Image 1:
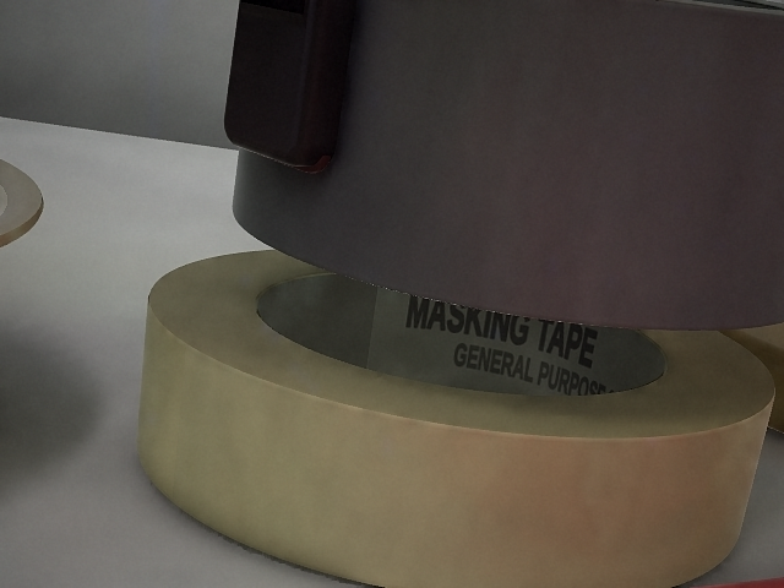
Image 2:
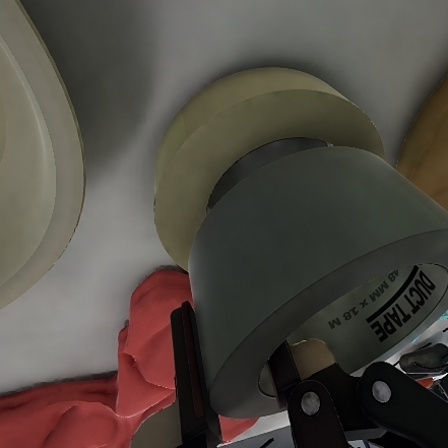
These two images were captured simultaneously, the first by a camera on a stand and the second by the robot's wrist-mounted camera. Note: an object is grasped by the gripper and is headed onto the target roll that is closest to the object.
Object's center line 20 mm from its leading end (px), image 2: [326, 278]
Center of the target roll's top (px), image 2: [287, 209]
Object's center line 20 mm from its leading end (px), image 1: [540, 133]
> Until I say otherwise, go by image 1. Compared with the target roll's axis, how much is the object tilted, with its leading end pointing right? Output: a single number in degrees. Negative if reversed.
0
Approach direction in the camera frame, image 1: [-0.13, 0.96, 0.24]
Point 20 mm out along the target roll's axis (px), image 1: [477, 218]
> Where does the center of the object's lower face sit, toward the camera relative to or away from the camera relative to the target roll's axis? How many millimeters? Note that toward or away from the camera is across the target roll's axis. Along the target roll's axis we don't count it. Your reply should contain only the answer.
4.5 mm toward
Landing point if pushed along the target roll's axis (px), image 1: [507, 337]
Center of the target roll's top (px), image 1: [461, 324]
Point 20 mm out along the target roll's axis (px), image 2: [303, 237]
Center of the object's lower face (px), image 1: [522, 244]
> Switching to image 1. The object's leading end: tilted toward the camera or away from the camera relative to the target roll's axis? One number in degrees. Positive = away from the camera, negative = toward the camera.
0
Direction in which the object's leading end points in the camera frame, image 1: [-0.14, 0.96, 0.25]
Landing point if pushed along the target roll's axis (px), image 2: [293, 221]
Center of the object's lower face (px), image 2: [307, 245]
